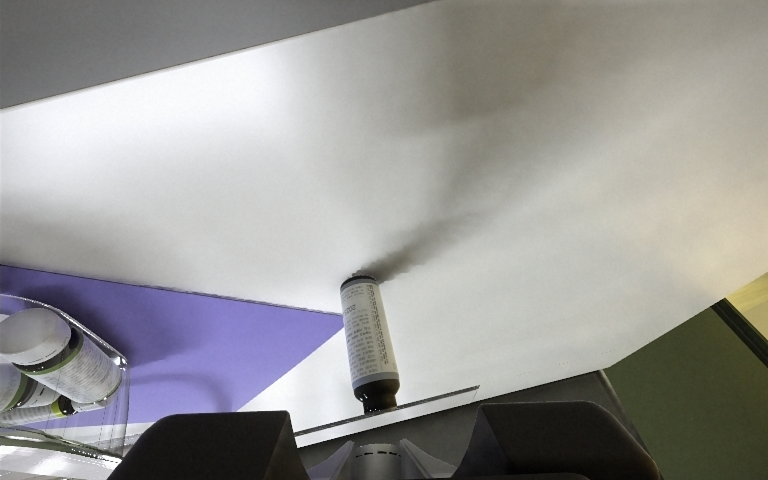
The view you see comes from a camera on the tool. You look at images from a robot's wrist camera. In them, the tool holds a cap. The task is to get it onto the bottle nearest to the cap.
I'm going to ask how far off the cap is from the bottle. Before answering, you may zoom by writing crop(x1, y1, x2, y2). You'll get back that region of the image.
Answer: crop(300, 350, 430, 480)
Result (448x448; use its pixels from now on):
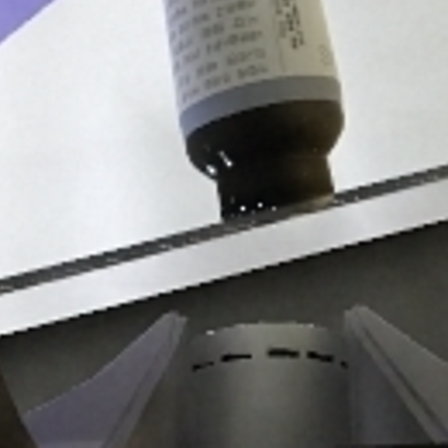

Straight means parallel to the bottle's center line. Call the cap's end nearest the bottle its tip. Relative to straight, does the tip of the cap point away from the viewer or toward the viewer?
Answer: away

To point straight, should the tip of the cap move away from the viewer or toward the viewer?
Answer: toward

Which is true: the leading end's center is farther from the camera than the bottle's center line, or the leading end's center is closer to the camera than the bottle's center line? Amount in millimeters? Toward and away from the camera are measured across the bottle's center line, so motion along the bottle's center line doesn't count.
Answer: Can't tell exactly from this view: somewhere between 0.0 mm and 11.0 mm farther. I'd look again from closer, or from another side.

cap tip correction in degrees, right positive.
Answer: -9
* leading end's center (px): (266, 346)
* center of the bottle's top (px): (279, 208)
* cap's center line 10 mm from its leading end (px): (268, 441)
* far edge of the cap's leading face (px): (269, 369)
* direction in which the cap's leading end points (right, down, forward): [-0.03, -0.67, 0.74]
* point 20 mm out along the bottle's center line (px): (309, 382)
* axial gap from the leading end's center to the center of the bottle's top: 15.1 mm
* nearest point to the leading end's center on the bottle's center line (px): (301, 337)
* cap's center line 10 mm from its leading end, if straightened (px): (281, 441)
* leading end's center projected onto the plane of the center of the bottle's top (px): (246, 217)
